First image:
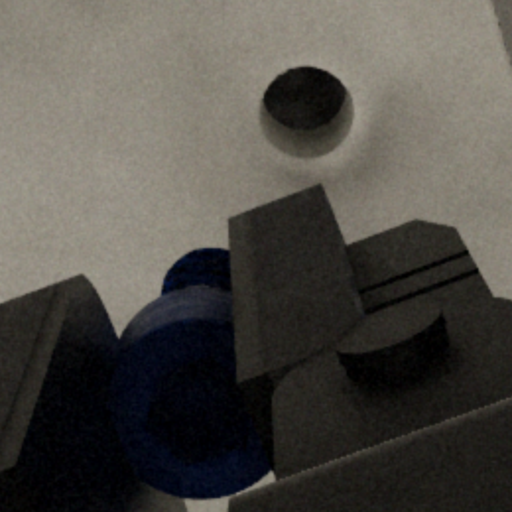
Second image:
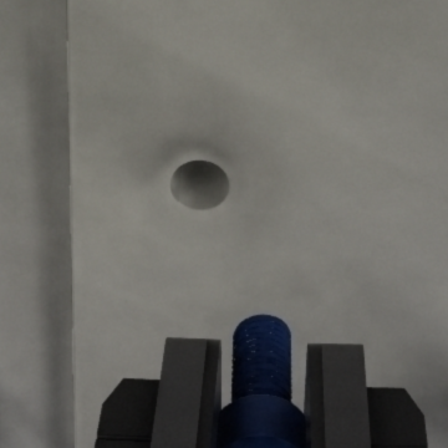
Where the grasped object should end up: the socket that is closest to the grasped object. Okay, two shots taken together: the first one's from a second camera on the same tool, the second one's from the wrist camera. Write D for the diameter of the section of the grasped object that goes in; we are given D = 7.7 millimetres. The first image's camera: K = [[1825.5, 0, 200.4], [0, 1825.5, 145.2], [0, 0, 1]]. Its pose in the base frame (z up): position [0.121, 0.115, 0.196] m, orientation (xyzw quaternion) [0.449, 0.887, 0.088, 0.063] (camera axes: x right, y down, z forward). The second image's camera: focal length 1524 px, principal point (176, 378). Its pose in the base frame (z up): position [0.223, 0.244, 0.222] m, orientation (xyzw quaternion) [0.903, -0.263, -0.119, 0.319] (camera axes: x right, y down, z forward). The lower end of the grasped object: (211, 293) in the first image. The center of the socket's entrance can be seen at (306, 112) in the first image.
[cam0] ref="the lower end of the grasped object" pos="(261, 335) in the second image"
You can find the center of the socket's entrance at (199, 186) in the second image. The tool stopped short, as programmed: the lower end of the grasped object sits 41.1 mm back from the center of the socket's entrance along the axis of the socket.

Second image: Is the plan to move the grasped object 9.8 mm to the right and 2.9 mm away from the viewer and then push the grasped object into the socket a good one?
Not yet. That move goes the wrong way. Shift the grasped object 9.8 mm to the left and 2.9 mm away from the viewer. Then guide it straight in.
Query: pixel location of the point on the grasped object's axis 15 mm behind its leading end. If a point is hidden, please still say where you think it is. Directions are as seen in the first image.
(205, 354)
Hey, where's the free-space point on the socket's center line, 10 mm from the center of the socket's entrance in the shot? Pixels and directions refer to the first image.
(308, 133)
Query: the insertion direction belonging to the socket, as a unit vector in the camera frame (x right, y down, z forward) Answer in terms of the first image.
[0.03, -0.21, 0.98]
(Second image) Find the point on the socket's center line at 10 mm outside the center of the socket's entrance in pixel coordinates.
(197, 222)
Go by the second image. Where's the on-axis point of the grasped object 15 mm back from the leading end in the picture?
(261, 409)
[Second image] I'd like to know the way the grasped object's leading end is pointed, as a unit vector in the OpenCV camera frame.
[0.05, -0.65, 0.76]
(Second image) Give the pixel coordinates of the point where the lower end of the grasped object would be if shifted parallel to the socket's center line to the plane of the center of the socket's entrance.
(262, 172)
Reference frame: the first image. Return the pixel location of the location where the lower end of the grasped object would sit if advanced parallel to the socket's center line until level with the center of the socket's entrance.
(223, 172)
